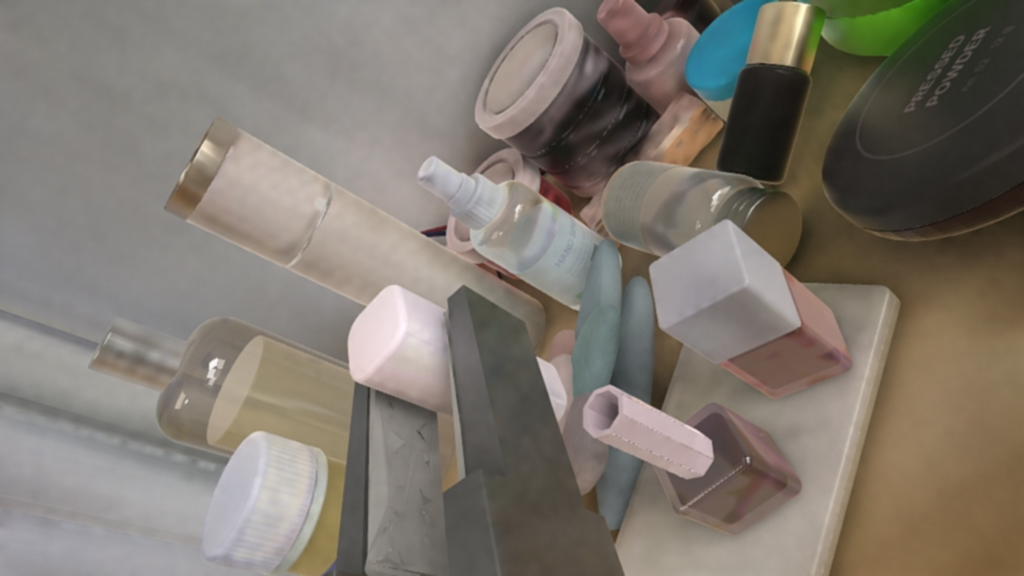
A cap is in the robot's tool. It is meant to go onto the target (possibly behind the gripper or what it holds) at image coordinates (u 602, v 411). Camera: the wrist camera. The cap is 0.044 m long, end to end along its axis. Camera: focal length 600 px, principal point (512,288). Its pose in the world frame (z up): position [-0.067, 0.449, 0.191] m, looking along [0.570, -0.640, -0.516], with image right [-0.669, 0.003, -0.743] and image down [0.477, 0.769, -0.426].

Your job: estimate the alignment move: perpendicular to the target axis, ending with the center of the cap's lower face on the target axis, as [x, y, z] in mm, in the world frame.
[3.7, -9.4, 0.0]
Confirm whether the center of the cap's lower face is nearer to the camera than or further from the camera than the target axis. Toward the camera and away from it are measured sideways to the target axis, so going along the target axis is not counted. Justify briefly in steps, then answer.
Leading end at (536,403), target at (602,411)
Gap along the axis ≈ 27.6 mm
Pushed straight on, it lands at (617,440)
Its miss has a component of 25.6 px nearer to the camera
Scale that way ≈ 2.9 px/mm
Offset = 25.6 / 2.9 = 8.8 mm
Final answer: Nearer
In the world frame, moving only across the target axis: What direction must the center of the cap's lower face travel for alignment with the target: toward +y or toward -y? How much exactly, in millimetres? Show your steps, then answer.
Move toward the bottom of the picture ≈ -4.9 mm, along [0.63, 0.78, 0.00]
Move further from the camera ≈ 8.8 mm, along [0.78, -0.63, 0.00]
y: -4.9 × 0.78 + 8.8 × -0.63 = -9.4 mm
Final answer: -y, 9.4 mm
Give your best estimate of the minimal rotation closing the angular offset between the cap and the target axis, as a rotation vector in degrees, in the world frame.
[4, 4, 0]
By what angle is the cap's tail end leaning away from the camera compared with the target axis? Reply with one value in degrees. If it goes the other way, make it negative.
-5
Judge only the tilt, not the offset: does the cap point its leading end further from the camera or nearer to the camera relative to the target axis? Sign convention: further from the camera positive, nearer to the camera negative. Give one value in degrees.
5
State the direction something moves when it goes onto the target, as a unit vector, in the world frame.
[0.00, 0.00, -1.00]
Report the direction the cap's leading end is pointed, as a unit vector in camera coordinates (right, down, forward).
[0.69, 0.41, 0.59]
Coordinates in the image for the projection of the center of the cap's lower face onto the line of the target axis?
(524,373)
